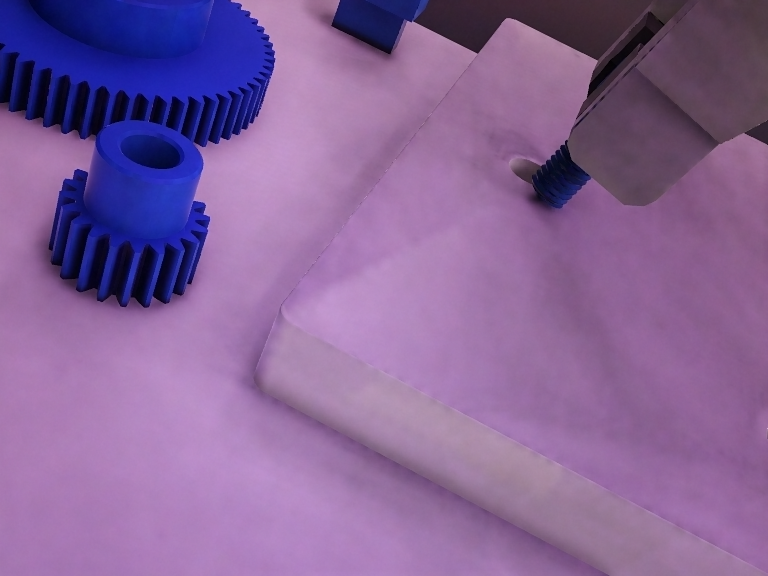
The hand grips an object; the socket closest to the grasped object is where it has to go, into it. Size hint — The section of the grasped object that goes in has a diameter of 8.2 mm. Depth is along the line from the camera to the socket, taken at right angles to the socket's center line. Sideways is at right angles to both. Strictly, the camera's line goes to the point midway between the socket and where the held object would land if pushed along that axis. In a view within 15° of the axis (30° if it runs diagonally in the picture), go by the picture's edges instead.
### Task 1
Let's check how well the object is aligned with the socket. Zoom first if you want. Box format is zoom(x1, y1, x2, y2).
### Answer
zoom(470, 110, 620, 260)
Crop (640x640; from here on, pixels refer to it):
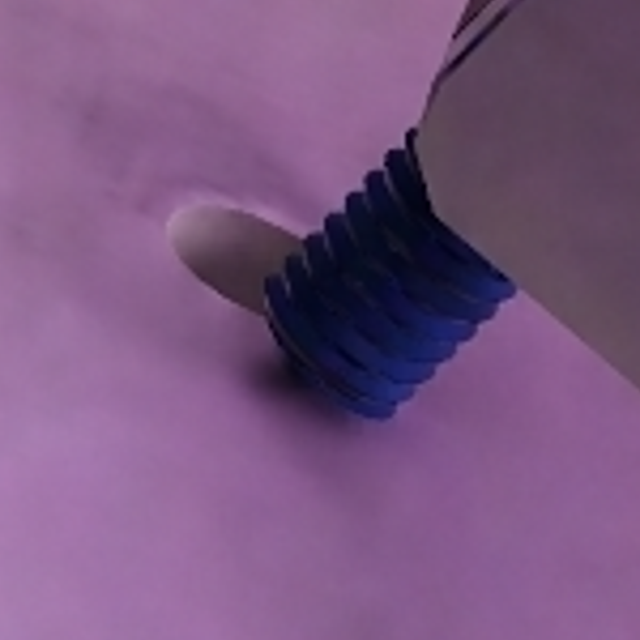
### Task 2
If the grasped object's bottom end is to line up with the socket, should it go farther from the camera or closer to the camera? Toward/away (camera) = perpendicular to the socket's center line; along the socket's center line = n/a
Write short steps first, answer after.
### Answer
Bottom at (325, 350), socket at (260, 263)
Gap along the axis ≈ 1.3 mm
Pushed straight in, it lands at (312, 375)
Its miss has a component of 75.3 px closer to the camera
Scale that way ≈ 9.97 px/mm
Offset = 75.3 / 9.97 = 7.6 mm
Answer: Farther
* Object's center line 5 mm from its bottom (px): (403, 274)
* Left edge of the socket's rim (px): (172, 217)
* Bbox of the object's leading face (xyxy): [254, 281, 396, 421]
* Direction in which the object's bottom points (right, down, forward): [-0.58, 0.61, 0.54]
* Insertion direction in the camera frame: [-0.34, 0.74, 0.58]
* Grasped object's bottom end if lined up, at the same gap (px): (273, 239)
